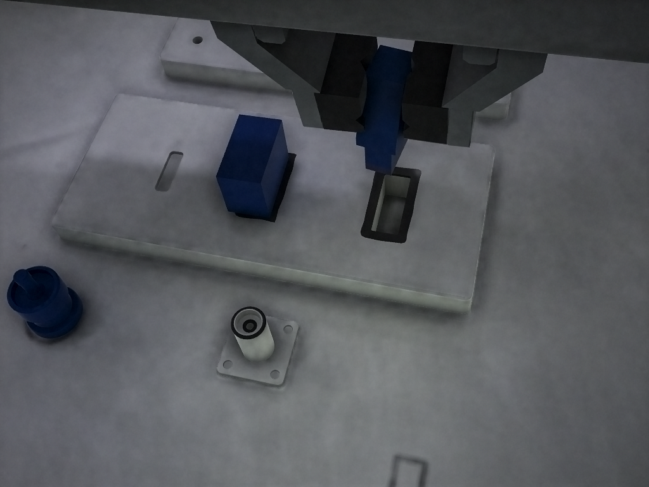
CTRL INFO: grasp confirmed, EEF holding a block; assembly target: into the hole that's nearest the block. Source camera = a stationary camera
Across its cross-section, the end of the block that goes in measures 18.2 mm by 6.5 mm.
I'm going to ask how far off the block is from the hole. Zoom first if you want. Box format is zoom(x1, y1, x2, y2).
zoom(270, 0, 570, 300)
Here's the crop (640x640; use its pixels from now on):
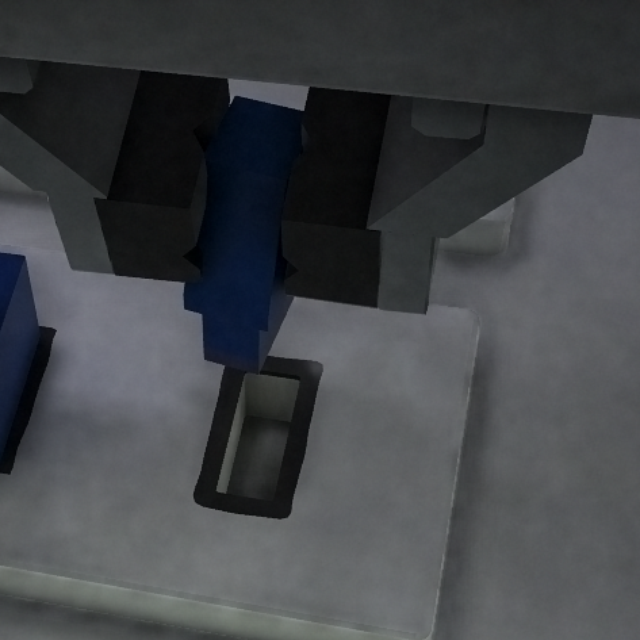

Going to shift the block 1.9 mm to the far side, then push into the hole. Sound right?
Not yet. That move goes the wrong way. Twist the block 9 deg counterclockwise, as seen from its back end. Shift the block 1.9 mm to the near side. Then push it straight in.

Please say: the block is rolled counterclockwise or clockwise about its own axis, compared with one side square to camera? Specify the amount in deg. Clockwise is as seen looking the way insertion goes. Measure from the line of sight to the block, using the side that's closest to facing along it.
20 deg clockwise

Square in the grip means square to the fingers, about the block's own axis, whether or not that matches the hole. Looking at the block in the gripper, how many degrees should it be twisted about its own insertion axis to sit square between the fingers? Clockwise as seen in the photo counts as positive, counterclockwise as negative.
-9°

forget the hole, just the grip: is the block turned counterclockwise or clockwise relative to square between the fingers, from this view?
clockwise
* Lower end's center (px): (259, 307)
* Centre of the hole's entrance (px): (258, 432)
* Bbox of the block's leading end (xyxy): [203, 244, 312, 374]
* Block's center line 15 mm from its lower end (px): (259, 214)
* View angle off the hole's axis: 34 deg
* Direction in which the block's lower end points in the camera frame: [0.08, 0.54, 0.84]
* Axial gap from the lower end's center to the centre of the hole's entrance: 22.6 mm
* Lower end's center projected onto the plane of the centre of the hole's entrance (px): (257, 420)
